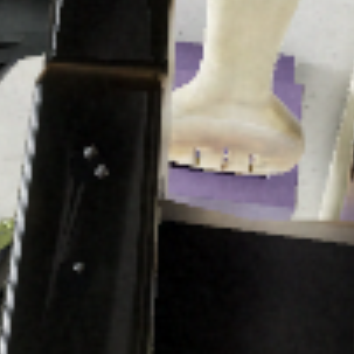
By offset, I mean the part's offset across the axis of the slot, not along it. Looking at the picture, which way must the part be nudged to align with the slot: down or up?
Up
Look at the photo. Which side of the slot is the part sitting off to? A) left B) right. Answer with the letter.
B
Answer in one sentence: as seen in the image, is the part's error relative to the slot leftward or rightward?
Its error is rightward.
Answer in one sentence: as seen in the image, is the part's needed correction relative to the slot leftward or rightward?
Its needed correction is leftward.
